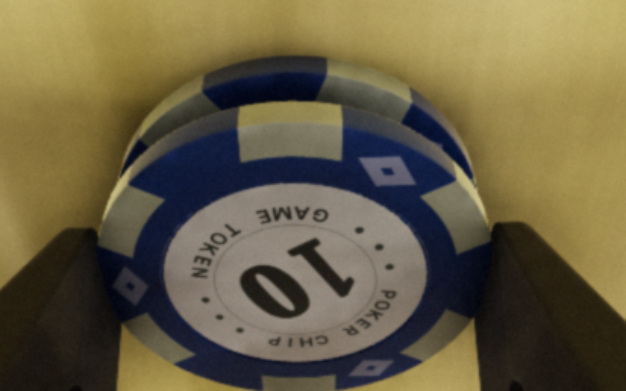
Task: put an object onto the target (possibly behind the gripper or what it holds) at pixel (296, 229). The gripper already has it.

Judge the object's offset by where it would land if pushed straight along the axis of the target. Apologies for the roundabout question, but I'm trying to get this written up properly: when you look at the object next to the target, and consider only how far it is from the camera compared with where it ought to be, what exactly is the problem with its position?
It's too close to the camera
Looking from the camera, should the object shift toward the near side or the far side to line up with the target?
Far side
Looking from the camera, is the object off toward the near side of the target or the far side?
Near side
